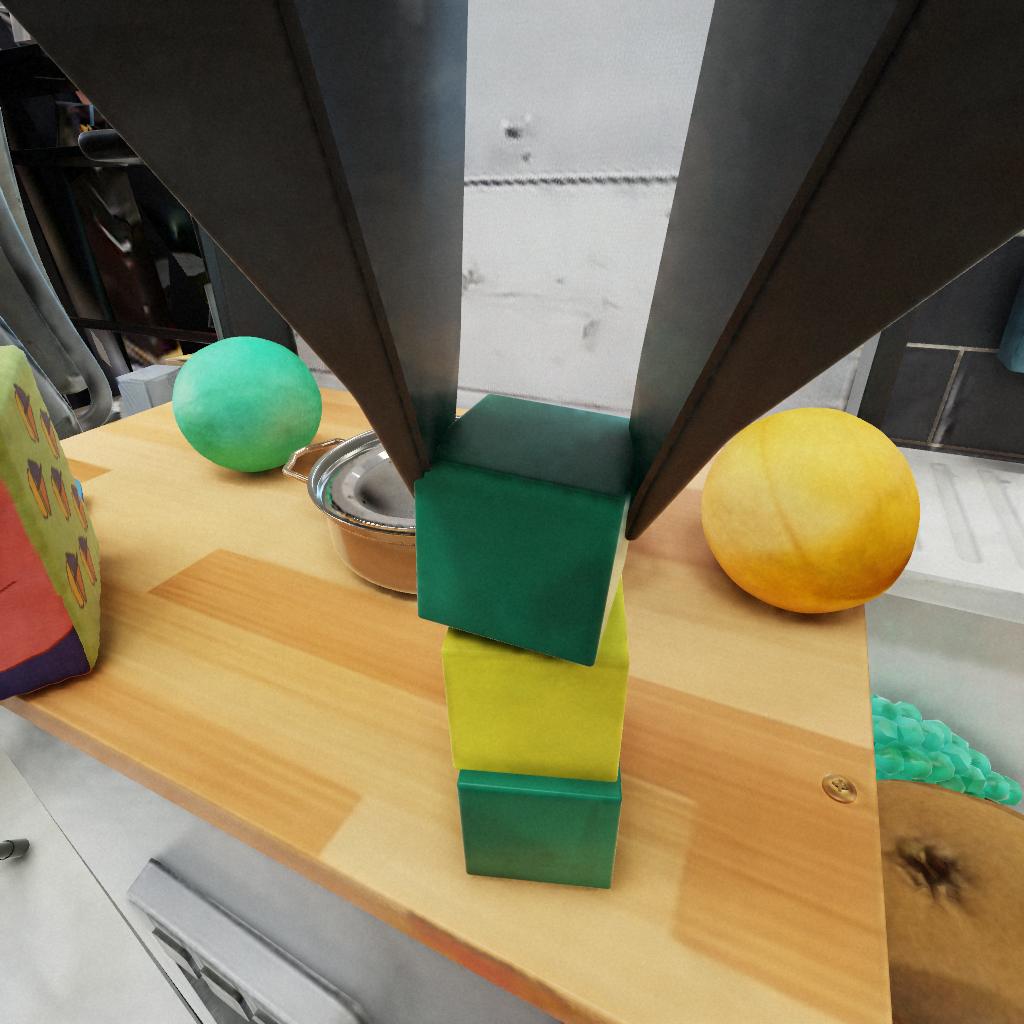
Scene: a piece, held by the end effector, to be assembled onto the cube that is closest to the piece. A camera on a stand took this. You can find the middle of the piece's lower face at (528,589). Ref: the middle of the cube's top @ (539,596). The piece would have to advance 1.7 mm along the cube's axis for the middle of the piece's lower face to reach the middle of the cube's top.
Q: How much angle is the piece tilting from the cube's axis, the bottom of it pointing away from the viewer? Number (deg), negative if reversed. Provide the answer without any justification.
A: 0
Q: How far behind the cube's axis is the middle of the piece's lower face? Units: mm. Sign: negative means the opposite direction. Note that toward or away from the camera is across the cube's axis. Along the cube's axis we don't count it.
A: -0.1
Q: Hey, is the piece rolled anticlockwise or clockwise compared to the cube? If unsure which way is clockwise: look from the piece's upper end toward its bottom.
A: Clockwise
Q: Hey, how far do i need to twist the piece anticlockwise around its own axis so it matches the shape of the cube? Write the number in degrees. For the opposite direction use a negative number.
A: 12
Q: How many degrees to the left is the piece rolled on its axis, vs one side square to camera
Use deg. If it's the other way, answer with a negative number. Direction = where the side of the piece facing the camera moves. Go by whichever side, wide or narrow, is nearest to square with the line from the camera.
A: 14
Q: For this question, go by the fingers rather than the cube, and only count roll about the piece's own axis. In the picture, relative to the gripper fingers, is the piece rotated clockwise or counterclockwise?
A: It's rotated clockwise.
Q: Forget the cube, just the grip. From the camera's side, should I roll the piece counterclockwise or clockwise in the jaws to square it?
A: counterclockwise
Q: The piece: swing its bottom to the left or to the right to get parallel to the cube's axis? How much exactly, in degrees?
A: 5 degrees right
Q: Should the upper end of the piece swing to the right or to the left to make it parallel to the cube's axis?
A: Left
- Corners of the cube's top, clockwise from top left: (471,546), (620,553), (631,663), (438,651)
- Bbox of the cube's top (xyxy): [438, 546, 631, 663]
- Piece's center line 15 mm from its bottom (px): (536,516)
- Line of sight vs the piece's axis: 52 degrees
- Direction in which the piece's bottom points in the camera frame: [-0.06, 0.86, 0.51]
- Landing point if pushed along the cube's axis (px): (528,597)
